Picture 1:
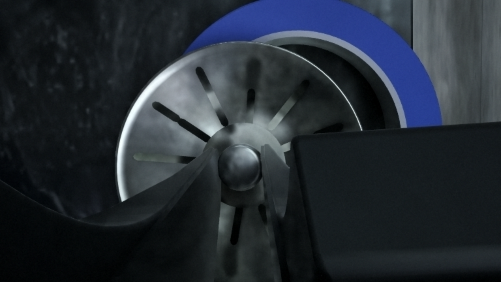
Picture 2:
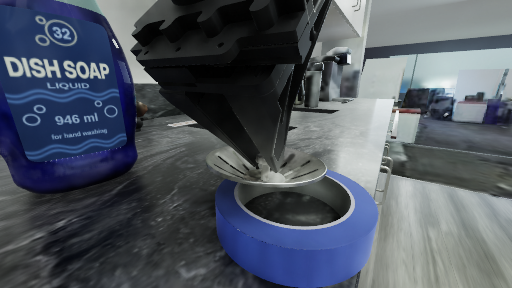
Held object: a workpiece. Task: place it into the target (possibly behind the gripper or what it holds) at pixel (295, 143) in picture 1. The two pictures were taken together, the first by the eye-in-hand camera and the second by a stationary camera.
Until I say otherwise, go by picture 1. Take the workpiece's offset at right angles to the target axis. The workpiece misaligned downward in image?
Yes
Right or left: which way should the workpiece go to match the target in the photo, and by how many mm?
Right, 19.0 mm
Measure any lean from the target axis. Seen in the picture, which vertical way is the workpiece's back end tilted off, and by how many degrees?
Up, 4°
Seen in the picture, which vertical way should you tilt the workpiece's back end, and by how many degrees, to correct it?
Down, 4°
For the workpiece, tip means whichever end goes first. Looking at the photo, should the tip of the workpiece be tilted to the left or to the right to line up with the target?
To the right.
